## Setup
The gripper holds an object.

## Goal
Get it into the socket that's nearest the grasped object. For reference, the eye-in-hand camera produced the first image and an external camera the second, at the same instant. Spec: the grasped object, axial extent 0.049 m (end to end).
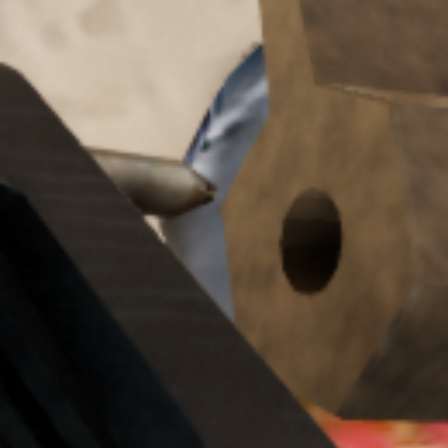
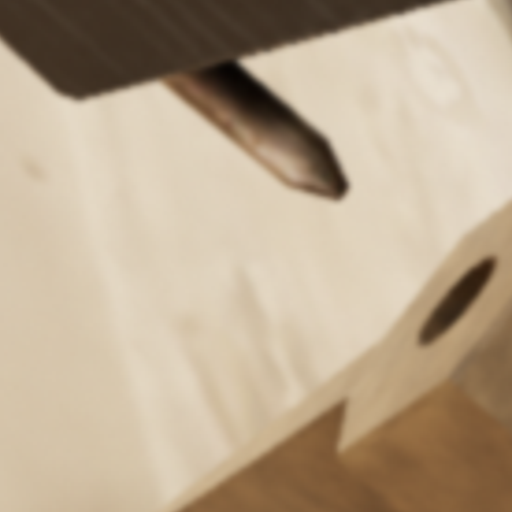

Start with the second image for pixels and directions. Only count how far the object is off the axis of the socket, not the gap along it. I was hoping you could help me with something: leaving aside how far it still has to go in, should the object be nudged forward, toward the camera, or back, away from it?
forward

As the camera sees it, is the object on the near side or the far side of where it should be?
the far side
